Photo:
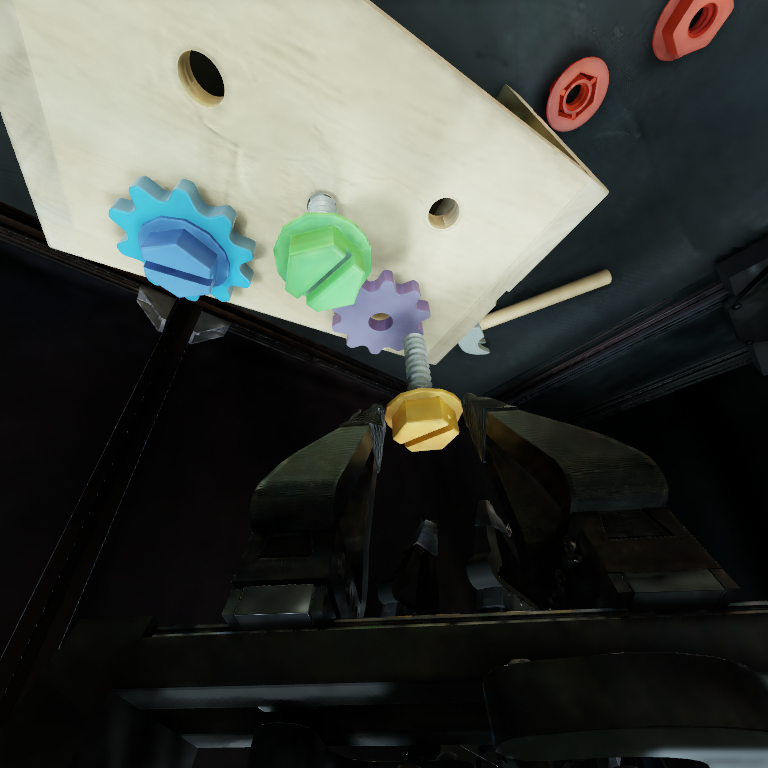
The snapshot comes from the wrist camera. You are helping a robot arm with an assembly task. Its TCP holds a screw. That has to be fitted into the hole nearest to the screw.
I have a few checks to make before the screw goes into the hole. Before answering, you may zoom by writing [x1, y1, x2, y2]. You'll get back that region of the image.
[350, 280, 490, 420]
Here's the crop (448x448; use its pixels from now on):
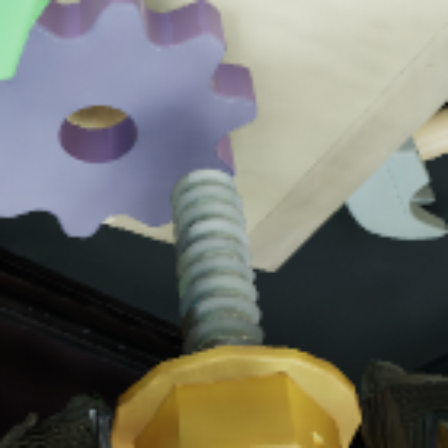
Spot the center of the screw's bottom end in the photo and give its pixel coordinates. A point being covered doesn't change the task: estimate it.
[203, 191]
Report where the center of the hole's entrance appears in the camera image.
[98, 136]
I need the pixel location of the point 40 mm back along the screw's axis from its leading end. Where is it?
[225, 381]
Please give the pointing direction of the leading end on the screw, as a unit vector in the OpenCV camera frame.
[-0.02, -0.76, 0.65]
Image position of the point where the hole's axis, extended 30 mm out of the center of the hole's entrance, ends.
[105, 274]
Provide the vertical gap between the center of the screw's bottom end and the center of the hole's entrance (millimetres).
10.6 mm
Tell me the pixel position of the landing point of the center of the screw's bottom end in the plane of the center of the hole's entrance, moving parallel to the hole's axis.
[197, 146]
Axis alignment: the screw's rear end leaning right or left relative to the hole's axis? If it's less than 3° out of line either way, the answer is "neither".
neither
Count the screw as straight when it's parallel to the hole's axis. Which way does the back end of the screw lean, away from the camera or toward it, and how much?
Toward the camera, 6 degrees.
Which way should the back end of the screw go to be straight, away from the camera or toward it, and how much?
Away from the camera, 6 degrees.
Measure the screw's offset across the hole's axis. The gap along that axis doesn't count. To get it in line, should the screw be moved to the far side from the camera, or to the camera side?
To the camera side, 4.8 mm.
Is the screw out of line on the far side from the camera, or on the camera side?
On the far side from the camera, 4.8 mm.
